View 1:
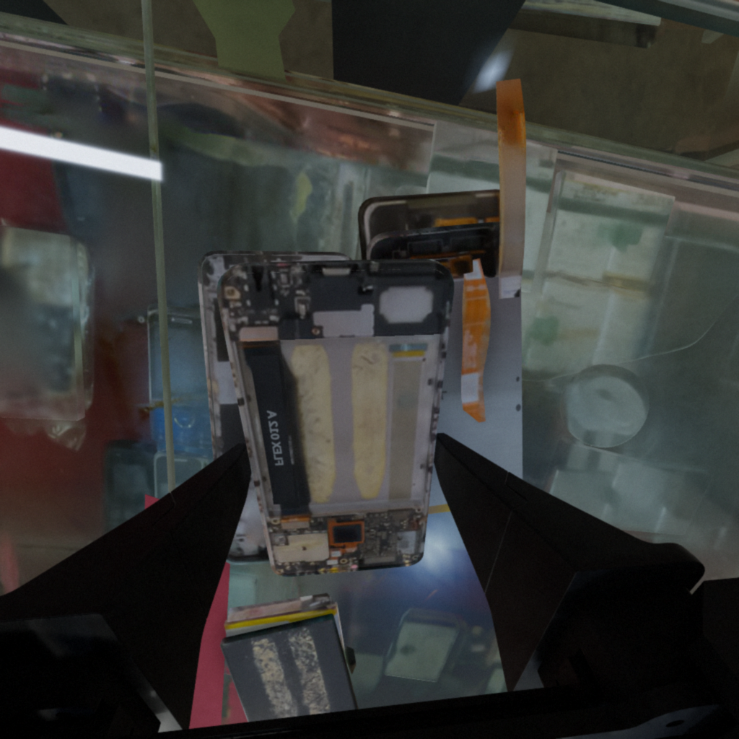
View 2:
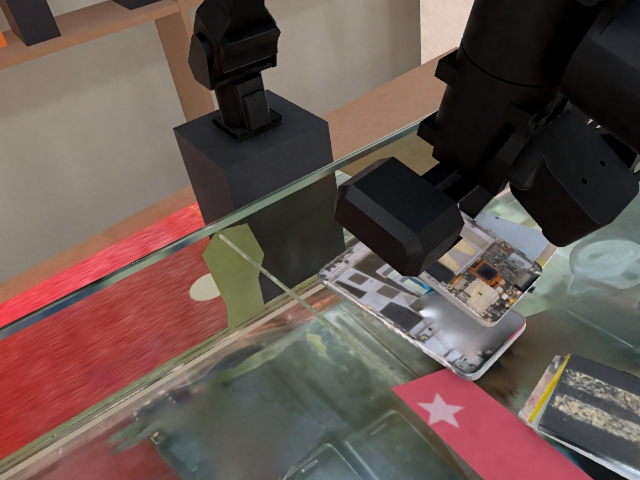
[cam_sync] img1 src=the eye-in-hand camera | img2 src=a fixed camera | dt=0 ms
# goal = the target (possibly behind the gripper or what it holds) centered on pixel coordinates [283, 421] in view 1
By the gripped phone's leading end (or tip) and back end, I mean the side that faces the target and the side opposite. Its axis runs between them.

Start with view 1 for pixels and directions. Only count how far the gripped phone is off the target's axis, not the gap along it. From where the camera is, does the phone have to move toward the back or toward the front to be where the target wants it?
back

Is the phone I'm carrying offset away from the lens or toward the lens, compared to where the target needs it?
It's offset toward the lens.

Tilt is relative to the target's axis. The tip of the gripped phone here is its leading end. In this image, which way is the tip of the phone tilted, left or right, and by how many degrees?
Left, 4.3 degrees

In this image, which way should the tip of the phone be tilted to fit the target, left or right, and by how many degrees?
Right, 4.3 degrees

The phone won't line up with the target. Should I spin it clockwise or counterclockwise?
Spin it 2.3° clockwise.

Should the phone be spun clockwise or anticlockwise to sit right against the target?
clockwise

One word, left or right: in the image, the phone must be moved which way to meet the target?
left

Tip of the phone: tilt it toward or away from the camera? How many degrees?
Away, 15.4°

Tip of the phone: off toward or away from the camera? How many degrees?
Toward, 15.4°
